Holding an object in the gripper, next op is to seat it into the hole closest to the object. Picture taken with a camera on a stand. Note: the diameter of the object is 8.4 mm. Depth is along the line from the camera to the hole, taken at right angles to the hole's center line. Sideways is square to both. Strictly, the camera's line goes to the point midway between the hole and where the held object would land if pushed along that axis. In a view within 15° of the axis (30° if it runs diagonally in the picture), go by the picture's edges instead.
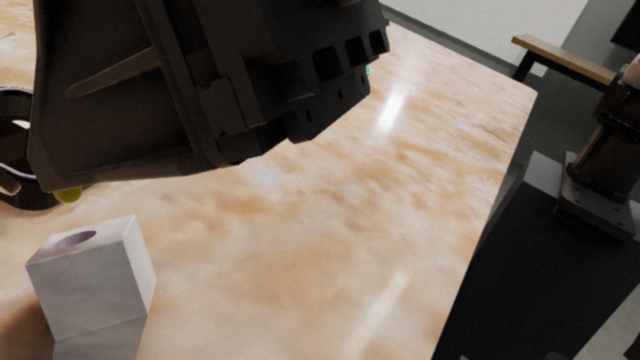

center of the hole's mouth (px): [75, 239]
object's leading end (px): [72, 202]
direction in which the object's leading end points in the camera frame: [0.21, 0.93, 0.29]
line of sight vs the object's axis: 78.3°
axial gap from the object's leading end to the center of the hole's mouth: 13 mm
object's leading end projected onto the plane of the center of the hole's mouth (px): [86, 241]

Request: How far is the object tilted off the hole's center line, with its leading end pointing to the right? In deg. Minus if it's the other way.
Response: 1.2

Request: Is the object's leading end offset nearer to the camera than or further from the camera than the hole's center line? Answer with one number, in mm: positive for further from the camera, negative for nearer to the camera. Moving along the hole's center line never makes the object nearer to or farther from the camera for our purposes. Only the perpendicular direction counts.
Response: -7

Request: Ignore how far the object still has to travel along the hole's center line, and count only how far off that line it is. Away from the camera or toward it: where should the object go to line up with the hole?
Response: Away from it

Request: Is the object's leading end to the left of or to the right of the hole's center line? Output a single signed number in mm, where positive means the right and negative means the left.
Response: 3
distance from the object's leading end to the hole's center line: 8 mm
